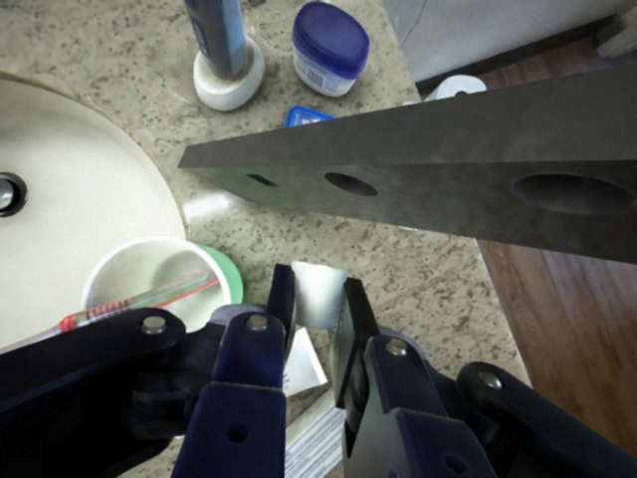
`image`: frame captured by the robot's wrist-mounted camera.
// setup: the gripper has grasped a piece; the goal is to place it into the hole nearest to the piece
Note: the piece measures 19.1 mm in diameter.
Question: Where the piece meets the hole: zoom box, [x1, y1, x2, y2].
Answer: [190, 80, 470, 360]
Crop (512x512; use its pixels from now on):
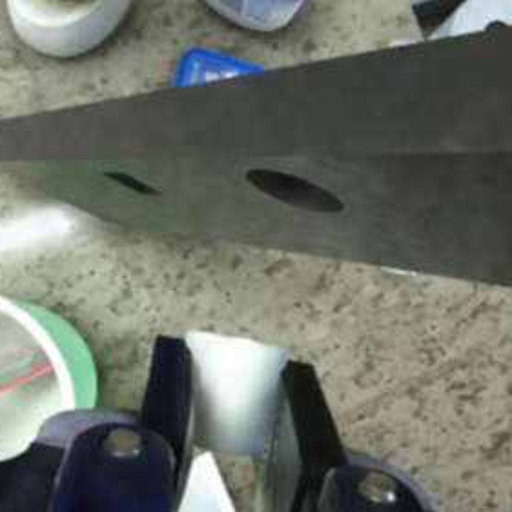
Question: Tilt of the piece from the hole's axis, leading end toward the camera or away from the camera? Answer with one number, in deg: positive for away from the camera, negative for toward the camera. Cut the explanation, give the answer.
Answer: 1
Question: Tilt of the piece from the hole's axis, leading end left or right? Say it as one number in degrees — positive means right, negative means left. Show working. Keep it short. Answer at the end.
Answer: Leading end at (238, 339)
10 mm back along its center line: (228, 394)
If it were straight, that would be at (218, 391)
The difference has a component of 10.1 px right
At about 5.57 px/mm, that's 10.1 / 5.57 = 1.8 mm
Its rear end leans asin(1.8 / 10) = 10° that way, so its leading end points left
Answer: -10
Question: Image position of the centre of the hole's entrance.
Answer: (294, 192)
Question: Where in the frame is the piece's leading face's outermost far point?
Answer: (237, 340)
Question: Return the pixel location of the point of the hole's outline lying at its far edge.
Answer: (289, 204)
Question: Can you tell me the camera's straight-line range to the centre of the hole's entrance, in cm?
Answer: 11.9 cm
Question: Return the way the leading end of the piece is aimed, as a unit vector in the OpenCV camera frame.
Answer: [0.18, -0.98, 0.11]
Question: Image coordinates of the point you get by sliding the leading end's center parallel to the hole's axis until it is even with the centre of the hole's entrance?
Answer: (295, 188)
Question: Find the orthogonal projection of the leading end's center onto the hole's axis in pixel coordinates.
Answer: (238, 339)
